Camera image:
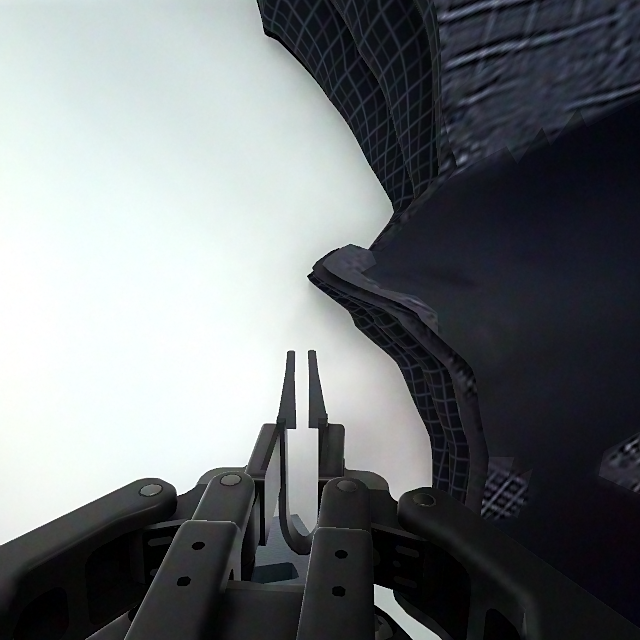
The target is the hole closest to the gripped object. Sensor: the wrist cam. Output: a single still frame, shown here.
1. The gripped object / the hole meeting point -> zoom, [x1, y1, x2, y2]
[230, 330, 540, 640]
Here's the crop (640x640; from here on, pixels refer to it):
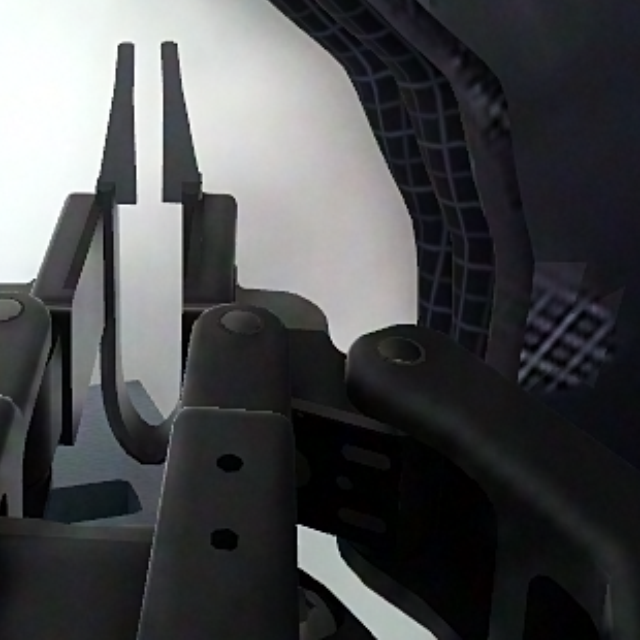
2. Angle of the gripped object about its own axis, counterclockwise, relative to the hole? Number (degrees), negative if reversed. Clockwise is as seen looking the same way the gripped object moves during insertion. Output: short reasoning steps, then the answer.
Across its leading end, its midline runs from (132, 450) to (172, 452)
Matched to the hole, that would run from (133, 456) to (171, 447)
So it's rolled about 20° clockwise
Final answer: -20
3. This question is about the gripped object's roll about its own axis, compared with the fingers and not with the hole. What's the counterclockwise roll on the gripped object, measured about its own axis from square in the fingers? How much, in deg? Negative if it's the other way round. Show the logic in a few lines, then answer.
Across its leading end, its midline runs from (132, 450) to (172, 452)
Square in the fingers, that would run from (132, 451) to (172, 452)
So it's rolled about 1° clockwise
Final answer: -1
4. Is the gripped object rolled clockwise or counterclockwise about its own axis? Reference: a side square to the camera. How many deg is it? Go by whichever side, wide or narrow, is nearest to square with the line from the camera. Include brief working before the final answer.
Across its leading end, its midline runs from (132, 450) to (172, 452)
Square to the camera, that would run from (132, 452) to (172, 451)
So it's rolled about 6° clockwise
Final answer: 6 deg clockwise
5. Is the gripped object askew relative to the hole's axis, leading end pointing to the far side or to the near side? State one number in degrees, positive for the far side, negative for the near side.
19
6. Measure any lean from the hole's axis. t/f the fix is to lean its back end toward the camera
false
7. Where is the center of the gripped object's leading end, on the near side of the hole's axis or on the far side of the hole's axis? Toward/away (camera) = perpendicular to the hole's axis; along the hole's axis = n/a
far side
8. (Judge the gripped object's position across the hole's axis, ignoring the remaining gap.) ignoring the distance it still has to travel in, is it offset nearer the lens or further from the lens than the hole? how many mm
further from the lens, 4.3 mm
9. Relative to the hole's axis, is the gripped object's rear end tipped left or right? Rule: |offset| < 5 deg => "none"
none
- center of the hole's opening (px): (73, 503)
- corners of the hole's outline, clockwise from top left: (3, 495), (129, 477), (146, 512), (11, 532)
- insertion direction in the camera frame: [0.01, 1.00, -0.06]
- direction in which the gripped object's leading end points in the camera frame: [0.00, 0.96, 0.27]
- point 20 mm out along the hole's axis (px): (73, 384)
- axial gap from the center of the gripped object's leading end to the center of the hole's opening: 6.3 mm
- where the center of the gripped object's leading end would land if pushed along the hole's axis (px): (152, 488)
